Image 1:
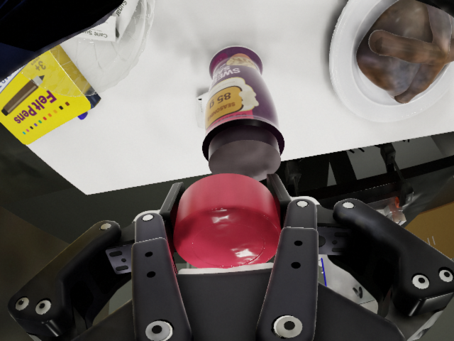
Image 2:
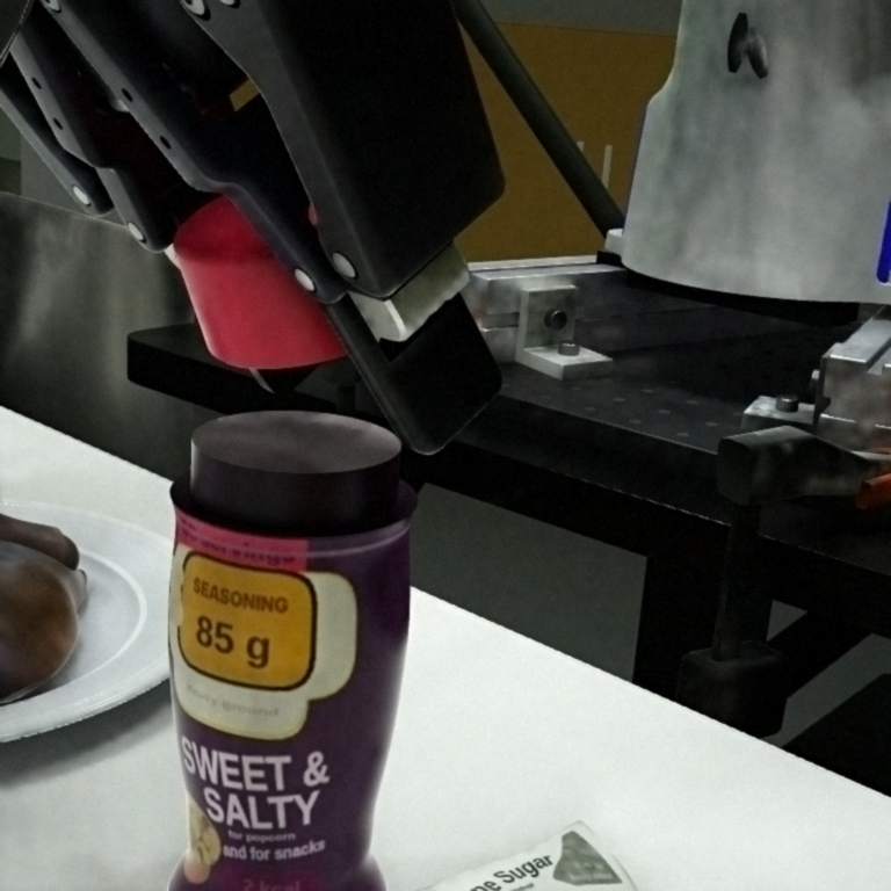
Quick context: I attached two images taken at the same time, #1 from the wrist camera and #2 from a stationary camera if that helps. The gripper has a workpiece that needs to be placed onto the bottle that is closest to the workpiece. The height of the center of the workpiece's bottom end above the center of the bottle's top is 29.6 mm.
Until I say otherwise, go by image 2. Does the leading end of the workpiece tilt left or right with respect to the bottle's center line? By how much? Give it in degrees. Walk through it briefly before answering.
Leading end at (333, 306)
10 mm back along its center line: (318, 258)
If it were straight, that would be at (335, 254)
The difference has a component of 17.5 px left
At about 5.36 px/mm, that's 17.5 / 5.36 = 3.3 mm
Its back end leans asin(3.3 / 10) = 19° that way, so its leading end points right
Answer: Right, 19°
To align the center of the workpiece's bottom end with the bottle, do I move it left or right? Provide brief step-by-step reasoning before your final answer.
Leading end at (333, 306), bottle at (297, 439)
Gap along the axis ≈ 29.6 mm
Pushed straight on, it lands at (325, 455)
Its miss has a component of 29.3 px right
Scale that way ≈ 5.05 px/mm
Offset = 29.3 / 5.05 = 5.8 mm
Answer: Left
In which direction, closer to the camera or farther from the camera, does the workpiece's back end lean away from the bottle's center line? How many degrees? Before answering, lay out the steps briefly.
If it were straight, the workpiece would be seen about 78° from end-on
It's seen about 69° from end-on
Its back end leans 78 - 69 = 9° closer to the camera, so its leading end points farther from the camera
Answer: Closer, 9°
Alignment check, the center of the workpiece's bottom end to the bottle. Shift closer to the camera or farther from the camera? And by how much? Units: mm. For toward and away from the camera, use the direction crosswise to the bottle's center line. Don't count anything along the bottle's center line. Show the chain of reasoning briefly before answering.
Image 2: leading end at (333, 306), bottle at (297, 439)
Image 1: leading end at (227, 212), bottle at (244, 164)
Let g be the gap along the axis, d the offset away from image 2's camera, and s the offset to the right in image 2
s ≈ 5.8 mm
In image 2 it looks 25.5 mm out along the axis: 0.96 g + 0.3 d = 25.5
In image 1 it looks -11.0 mm across the axis (right is positive): 0.83 d - 0.55 s = -11.0
Solving: g = 29.5 mm, d = -9.4 mm
Answer: Farther, 9.4 mm
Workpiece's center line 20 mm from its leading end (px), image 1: (227, 243)
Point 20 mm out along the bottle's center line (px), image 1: (247, 195)
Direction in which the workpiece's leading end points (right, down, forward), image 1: [-0.02, -0.55, 0.83]
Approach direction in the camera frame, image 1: [-0.02, -0.82, 0.57]
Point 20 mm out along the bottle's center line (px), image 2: (301, 343)
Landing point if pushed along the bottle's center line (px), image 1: (225, 165)
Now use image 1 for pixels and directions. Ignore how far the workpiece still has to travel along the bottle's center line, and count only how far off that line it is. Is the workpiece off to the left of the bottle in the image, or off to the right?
It's off to the left.
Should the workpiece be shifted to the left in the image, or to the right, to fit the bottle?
It should be shifted to the right.
